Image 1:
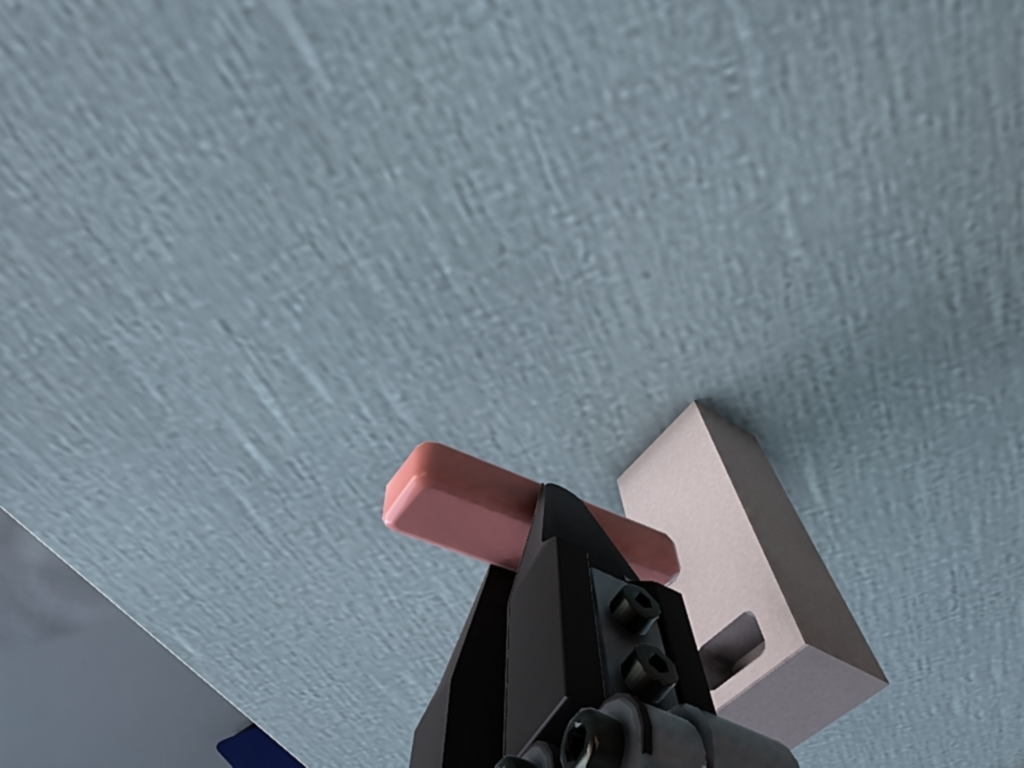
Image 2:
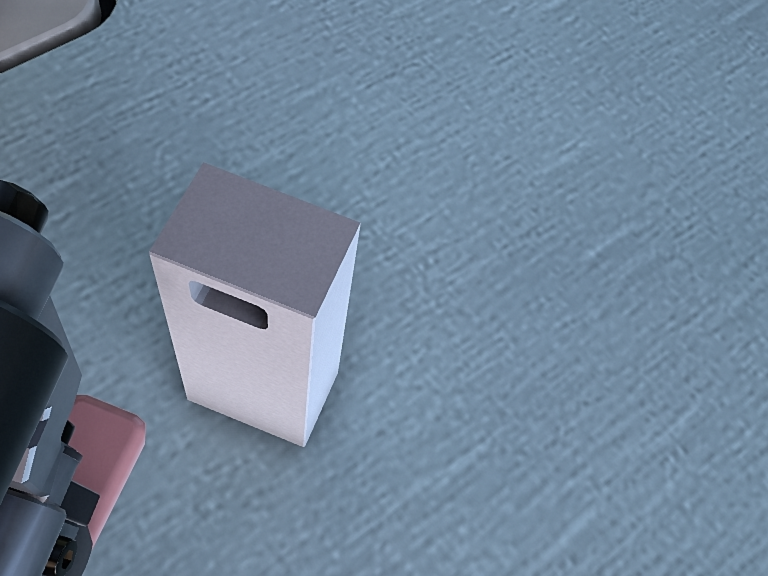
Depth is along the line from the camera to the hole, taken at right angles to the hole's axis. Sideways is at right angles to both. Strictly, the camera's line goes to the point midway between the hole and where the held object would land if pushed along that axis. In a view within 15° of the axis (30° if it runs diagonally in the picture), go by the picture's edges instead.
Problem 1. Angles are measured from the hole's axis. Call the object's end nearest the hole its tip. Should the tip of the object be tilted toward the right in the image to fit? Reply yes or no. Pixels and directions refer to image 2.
yes

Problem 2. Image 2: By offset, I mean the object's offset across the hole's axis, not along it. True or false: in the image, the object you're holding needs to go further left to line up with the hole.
False

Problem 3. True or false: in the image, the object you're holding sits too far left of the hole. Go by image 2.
True

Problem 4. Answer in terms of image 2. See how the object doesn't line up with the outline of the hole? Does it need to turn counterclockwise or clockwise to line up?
counterclockwise

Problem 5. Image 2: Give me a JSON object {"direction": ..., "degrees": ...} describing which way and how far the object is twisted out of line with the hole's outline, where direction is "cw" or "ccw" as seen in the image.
{"direction": "cw", "degrees": 7}

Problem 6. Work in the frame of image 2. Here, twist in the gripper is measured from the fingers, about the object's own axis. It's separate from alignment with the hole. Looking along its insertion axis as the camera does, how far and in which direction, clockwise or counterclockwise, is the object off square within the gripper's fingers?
It's 14° clockwise off square in the fingers.

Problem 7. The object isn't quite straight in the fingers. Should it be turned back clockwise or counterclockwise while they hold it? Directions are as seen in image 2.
It should be turned back counterclockwise, 14 degrees.

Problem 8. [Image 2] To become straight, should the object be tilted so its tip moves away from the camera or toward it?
It should be tilted so its tip moves toward the camera.
